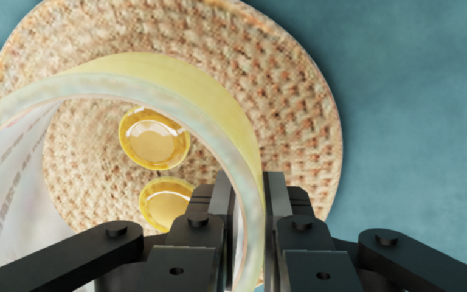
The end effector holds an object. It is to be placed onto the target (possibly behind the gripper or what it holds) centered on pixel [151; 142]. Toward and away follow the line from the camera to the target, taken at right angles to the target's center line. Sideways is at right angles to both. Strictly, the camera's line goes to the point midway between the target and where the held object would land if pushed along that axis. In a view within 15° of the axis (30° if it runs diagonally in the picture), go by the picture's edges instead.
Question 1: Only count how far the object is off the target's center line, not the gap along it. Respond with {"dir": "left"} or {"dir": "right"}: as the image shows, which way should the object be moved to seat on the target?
{"dir": "left"}

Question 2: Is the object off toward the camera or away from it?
away

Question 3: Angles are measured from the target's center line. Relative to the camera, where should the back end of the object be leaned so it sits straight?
Away from the camera

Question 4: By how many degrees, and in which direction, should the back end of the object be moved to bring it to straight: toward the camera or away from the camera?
14°, away from the camera
